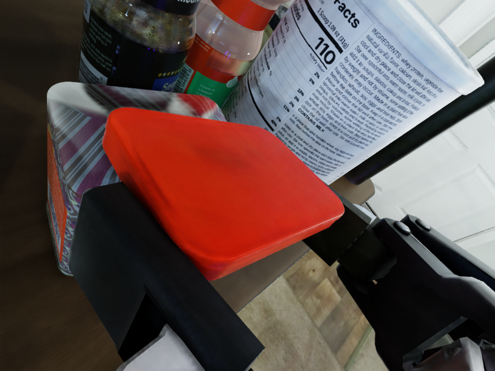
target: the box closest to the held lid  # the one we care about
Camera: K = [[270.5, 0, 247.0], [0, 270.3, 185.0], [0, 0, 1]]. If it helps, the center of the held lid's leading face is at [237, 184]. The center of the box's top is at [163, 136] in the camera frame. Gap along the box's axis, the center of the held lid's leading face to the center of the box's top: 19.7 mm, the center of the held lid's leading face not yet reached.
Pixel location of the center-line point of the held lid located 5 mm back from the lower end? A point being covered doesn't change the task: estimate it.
[246, 171]
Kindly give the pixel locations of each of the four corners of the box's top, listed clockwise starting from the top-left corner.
[40, 80], [212, 95], [254, 177], [75, 209]
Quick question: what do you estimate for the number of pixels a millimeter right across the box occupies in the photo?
3.0
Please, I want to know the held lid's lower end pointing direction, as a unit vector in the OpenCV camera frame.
[-0.50, 0.72, 0.49]
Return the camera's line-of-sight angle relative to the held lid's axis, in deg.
60
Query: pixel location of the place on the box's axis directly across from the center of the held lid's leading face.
[182, 96]
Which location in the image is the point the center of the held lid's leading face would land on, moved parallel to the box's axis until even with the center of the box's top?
[208, 214]
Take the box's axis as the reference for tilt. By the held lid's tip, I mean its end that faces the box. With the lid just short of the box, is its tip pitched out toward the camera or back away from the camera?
Out toward the camera
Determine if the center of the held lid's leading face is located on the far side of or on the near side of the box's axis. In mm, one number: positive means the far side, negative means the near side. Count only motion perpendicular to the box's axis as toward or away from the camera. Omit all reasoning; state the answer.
-17.7
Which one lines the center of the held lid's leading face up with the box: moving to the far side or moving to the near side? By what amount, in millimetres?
17.7 mm to the far side
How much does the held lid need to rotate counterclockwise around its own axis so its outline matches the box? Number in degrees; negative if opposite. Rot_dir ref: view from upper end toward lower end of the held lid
-2
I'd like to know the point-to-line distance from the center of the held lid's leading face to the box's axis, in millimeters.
32.4
